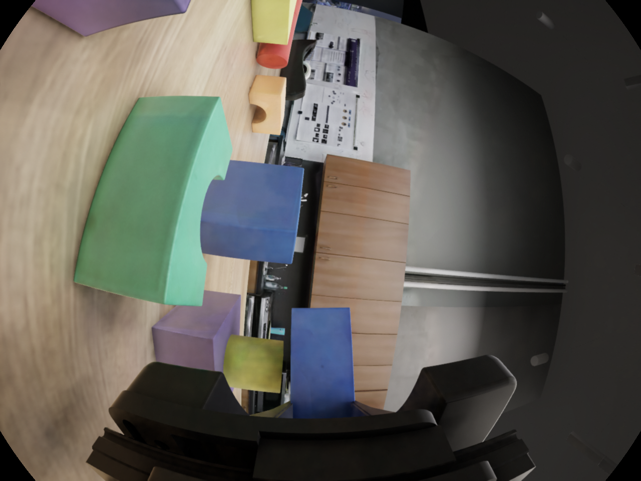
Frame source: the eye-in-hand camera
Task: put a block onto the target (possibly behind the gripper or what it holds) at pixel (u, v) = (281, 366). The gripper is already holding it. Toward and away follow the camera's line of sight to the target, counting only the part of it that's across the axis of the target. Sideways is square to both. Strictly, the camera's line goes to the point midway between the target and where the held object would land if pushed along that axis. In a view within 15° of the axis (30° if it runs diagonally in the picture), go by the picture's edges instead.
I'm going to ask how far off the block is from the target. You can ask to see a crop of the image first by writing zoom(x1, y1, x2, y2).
zoom(230, 280, 400, 450)
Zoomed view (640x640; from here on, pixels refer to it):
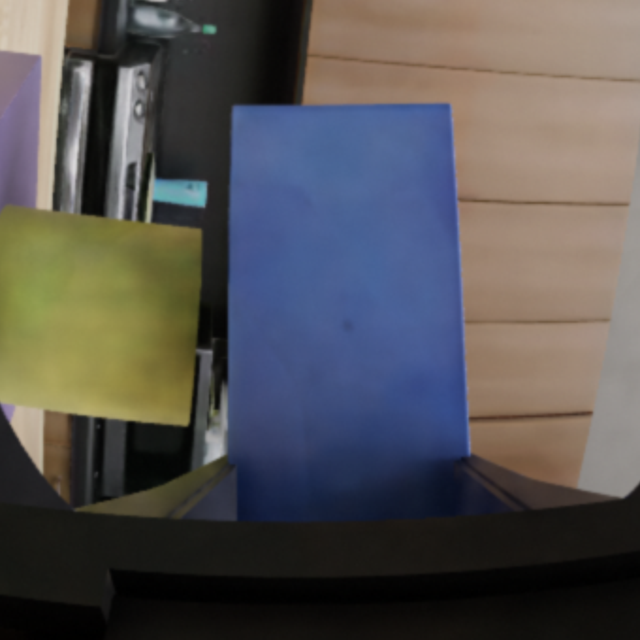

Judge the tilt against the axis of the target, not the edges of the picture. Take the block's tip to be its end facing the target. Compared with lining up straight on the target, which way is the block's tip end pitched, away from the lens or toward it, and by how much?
Away from the lens, 9°

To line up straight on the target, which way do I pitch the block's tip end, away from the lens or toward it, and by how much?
Toward the lens, 9°

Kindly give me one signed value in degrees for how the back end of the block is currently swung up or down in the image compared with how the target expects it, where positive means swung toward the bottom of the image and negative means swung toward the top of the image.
-3°

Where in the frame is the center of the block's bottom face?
(248, 342)

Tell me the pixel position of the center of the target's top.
(195, 327)

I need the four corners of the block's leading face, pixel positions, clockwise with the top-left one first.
(228, 100), (263, 189), (264, 506), (226, 572)

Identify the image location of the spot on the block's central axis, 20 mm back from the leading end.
(353, 341)

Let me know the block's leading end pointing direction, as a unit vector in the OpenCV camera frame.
[-1.00, 0.01, -0.01]

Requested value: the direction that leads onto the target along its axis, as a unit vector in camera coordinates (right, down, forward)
[-0.99, -0.11, -0.12]

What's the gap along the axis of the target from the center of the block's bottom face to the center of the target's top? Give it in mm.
10 mm

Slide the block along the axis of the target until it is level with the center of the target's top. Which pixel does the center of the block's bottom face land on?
(194, 337)

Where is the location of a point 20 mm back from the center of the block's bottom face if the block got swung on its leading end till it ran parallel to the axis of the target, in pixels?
(352, 347)

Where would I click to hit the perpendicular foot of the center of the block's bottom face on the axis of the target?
(250, 331)
